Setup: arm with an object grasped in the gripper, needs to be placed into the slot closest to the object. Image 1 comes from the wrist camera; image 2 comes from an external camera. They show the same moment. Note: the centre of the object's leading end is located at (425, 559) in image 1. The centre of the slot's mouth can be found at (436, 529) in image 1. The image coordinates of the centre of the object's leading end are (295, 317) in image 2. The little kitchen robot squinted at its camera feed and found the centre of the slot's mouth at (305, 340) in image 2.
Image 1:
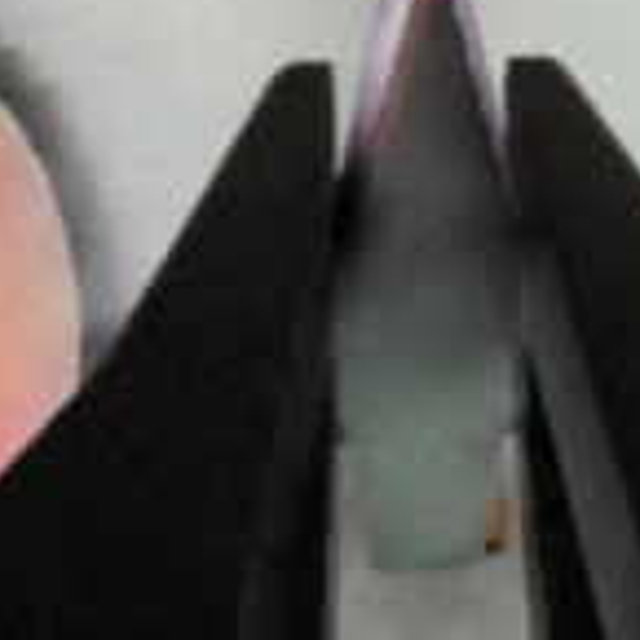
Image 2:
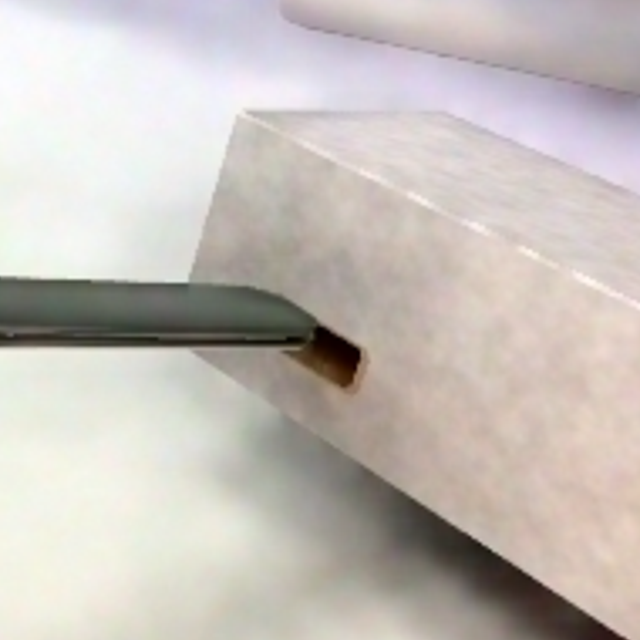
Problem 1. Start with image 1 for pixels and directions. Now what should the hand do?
Tilt the object's tail end 15° left, pivoting on its leading end. Roll it 4° clockwise, as seen from its tail end. Shift the object 2.8 mm up in the image. Then guide it straight in.
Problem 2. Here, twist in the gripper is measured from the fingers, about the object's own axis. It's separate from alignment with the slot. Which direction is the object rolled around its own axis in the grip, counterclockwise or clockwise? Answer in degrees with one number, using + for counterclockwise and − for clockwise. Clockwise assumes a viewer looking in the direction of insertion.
+2
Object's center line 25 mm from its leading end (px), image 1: (426, 501)
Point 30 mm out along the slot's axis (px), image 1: (338, 450)
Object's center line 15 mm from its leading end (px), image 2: (149, 311)
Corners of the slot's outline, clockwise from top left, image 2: (264, 291), (363, 350), (349, 391), (251, 331)
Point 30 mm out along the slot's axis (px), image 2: (53, 388)
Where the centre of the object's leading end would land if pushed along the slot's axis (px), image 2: (316, 313)
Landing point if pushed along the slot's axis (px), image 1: (434, 565)
